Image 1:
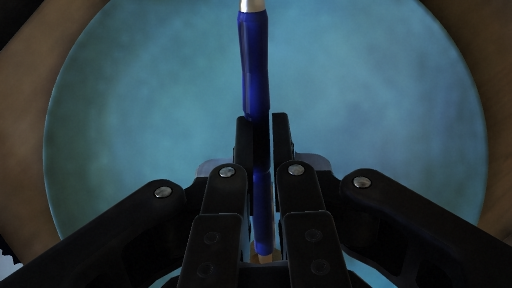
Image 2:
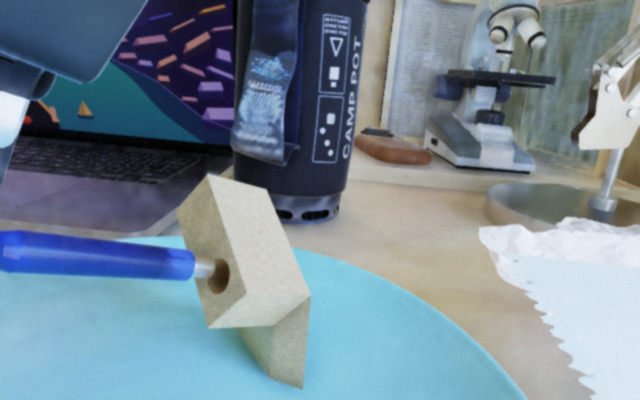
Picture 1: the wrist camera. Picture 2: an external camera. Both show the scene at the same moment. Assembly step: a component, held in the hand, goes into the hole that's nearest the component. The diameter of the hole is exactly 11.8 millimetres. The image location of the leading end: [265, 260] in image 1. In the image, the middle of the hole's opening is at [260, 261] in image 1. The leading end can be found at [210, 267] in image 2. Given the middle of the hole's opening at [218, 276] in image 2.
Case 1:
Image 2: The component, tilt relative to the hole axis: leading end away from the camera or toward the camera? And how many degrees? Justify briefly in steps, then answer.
Leading end at [210, 267]
50 mm back along its center line: [37, 254]
If it were straight, that would be at [38, 254]
The difference has a component of 0.4 px away from the camera
At about 1.46 px/mm, that's 0.4 / 1.46 = 0.3 mm
Its tail end leans asin(0.3 / 50) = 0° that way
Final answer: 0°
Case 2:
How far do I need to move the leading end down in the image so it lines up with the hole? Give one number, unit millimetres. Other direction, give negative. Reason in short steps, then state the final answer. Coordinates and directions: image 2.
Leading end at [210, 267], hole at [218, 276]
Gap along the axis ≈ 2.0 mm
Pushed straight in, it lands at [215, 268]
Its miss has a component of 7.8 px up in the image
Scale that way ≈ 3.1 px/mm
Offset = 7.8 / 3.1 = 2.5 mm
Final answer: 2.5
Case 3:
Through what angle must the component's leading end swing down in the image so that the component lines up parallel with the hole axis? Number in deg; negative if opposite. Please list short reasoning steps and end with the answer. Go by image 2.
Leading end at [210, 267]
50 mm back along its center line: [37, 254]
If it were straight, that would be at [38, 254]
The difference has a component of 0.2 px down in the image
At about 4.25 px/mm, that's 0.2 / 4.25 = 0.0 mm
Its tail end leans asin(0.0 / 50) = 0° that way
Final answer: 0
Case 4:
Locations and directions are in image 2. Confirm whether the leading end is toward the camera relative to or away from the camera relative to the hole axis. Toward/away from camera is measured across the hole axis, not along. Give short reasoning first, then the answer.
Image 2: leading end at [210, 267], hole at [218, 276]
Image 1: leading end at [265, 260], hole at [260, 261]
Let g be the gap along the axis, d the offset away from image 2's camera, and s the offset downward in image 2
s ≈ -2.5 mm
In image 2 it looks 2.7 mm out along the axis: 0.8 g + 0.6 d + 0.01 s = 2.7
In image 1 it looks 2.5 mm across the axis (right is positive): 0.96 d - 0.28 s = 2.5
Solving: g = 2.0 mm, d = 1.9 mm
Final answer: away
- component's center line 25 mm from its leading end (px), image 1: [263, 225]
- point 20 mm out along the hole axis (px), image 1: [258, 233]
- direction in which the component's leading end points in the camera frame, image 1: [0.05, 0.85, 0.52]
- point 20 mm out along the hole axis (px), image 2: [162, 272]
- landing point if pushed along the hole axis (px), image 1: [265, 263]
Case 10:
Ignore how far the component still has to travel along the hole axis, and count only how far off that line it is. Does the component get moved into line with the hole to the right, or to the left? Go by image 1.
left
